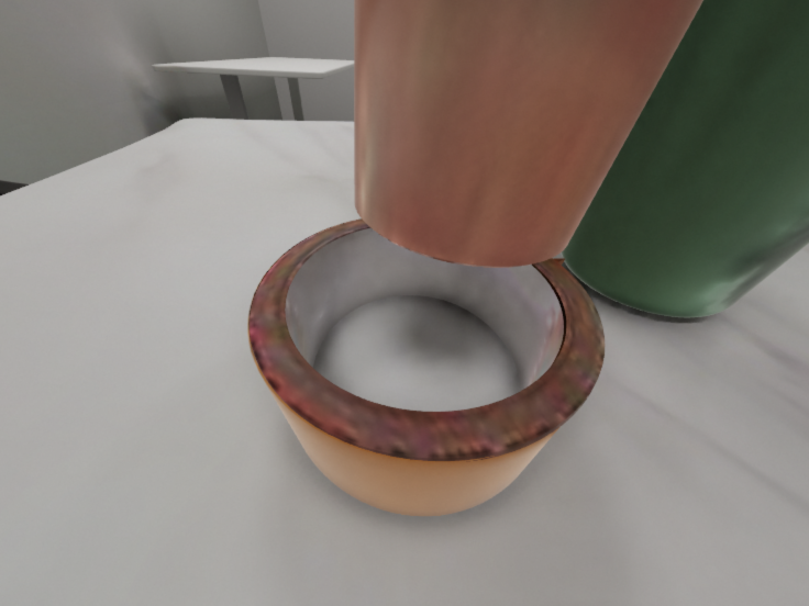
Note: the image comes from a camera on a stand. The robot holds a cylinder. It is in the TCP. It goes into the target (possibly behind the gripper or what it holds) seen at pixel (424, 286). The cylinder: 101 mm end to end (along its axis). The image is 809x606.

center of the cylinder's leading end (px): (458, 209)
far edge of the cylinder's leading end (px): (459, 177)
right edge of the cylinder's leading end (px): (563, 227)
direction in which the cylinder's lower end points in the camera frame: [-0.10, 0.76, 0.64]
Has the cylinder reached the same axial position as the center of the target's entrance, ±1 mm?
no
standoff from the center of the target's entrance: 27.6 mm
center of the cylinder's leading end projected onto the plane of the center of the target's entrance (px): (441, 304)
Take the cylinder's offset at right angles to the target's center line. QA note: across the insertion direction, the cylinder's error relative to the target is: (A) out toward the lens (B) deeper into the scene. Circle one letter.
A
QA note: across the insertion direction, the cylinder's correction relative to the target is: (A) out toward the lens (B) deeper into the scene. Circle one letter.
B
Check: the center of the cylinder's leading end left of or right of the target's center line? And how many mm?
right, 5.6 mm
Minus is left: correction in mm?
-5.6 mm
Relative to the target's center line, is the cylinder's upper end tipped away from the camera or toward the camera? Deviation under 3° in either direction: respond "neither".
neither
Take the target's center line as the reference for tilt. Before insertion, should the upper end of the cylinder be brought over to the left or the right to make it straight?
left
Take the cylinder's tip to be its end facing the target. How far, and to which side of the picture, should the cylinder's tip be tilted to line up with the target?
4° to the right
